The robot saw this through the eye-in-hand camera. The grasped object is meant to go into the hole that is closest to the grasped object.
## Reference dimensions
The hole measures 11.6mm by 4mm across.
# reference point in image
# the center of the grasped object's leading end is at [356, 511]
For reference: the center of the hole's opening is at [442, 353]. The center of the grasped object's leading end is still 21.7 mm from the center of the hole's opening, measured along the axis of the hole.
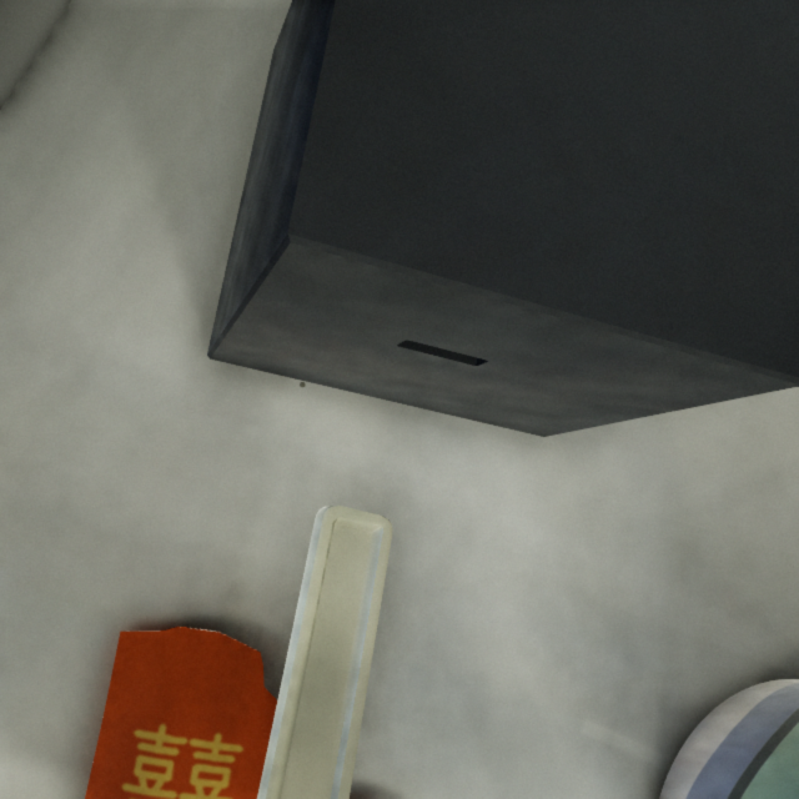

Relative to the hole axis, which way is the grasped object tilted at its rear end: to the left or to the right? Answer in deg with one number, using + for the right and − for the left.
-0.4

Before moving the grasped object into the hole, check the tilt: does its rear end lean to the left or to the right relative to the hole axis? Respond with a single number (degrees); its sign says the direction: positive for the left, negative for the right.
0.4

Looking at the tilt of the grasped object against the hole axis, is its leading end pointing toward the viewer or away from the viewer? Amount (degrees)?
away, 3.5°

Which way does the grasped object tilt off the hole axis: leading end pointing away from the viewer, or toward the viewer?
away

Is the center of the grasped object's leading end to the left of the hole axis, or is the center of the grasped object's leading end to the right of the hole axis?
left

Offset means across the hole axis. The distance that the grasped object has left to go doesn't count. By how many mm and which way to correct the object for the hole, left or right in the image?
7.3 mm right

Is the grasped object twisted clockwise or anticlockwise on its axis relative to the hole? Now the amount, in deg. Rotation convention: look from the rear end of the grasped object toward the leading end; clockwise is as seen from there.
clockwise, 5.7°

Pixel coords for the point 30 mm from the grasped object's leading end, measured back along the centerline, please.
[308, 768]

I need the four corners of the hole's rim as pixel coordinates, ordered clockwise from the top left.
[395, 345], [406, 339], [489, 361], [477, 366]

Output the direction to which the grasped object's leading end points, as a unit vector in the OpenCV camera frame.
[0.17, -0.95, 0.25]

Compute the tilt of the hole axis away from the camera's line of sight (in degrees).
75.3°

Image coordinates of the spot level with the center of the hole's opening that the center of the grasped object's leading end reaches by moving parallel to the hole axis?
[386, 343]

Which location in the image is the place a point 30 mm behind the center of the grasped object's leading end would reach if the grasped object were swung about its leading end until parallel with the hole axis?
[311, 766]
